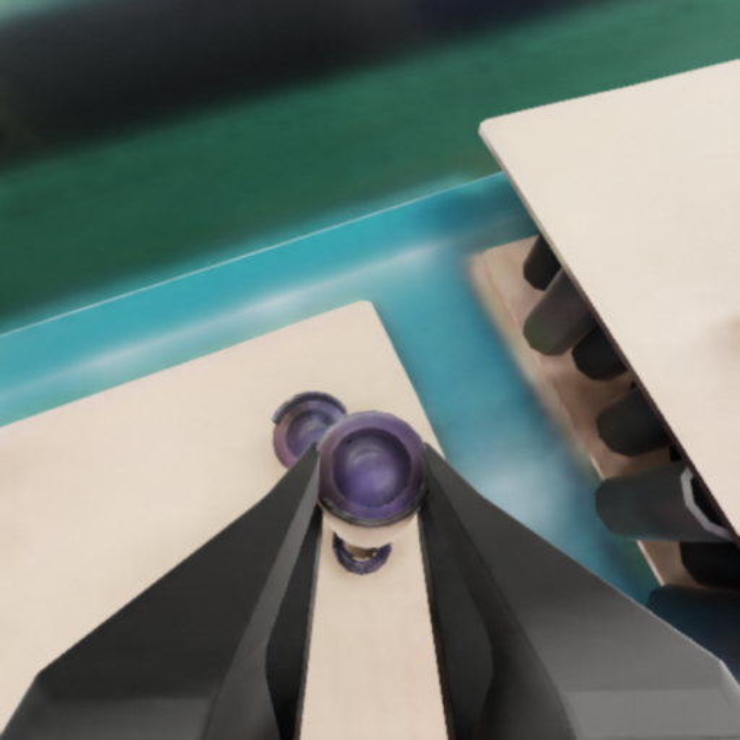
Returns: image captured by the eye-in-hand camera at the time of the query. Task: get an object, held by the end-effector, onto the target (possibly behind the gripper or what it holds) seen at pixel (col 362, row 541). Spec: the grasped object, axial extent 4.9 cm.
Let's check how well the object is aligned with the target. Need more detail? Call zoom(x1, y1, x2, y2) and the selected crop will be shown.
zoom(210, 370, 430, 590)
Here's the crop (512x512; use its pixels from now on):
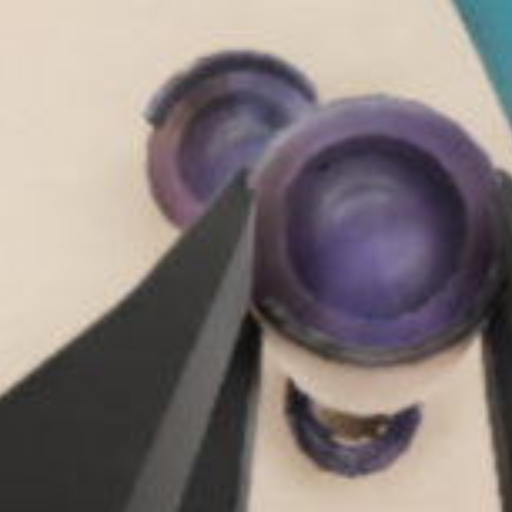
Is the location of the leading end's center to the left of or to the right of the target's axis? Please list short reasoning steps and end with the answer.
Leading end at (368, 303), target at (353, 399)
Gap along the axis ≈ 34.6 mm
Pushed straight on, it lands at (370, 319)
Its miss has a component of 16.8 px to the right
Scale that way ≈ 5.58 px/mm
Offset = 16.8 / 5.58 = 3.0 mm
So: right
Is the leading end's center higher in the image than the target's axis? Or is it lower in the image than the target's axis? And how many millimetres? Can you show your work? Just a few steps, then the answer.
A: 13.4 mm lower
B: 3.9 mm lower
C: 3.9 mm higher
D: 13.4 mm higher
Leading end at (368, 303), target at (353, 399)
Gap along the axis ≈ 34.6 mm
Pushed straight on, it lands at (370, 319)
Its miss has a component of 80.7 px toward the top of the picture
Scale that way ≈ 6.01 px/mm
Offset = 80.7 / 6.01 = 13.4 mm
So: D
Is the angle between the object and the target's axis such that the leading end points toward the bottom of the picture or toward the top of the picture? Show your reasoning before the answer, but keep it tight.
Leading end at (368, 303)
30 mm back along its center line: (371, 253)
If it were straight, that would be at (366, 282)
The difference has a component of 28.6 px toward the top of the picture
At about 8.74 px/mm, that's 28.6 / 8.74 = 3.3 mm
Its tail end leans asin(3.3 / 30) = 6° that way, so its leading end points toward the bottom of the picture
So: down
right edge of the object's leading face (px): (472, 303)
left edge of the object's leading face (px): (265, 302)
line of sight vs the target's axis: 1°
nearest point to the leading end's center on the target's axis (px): (347, 402)
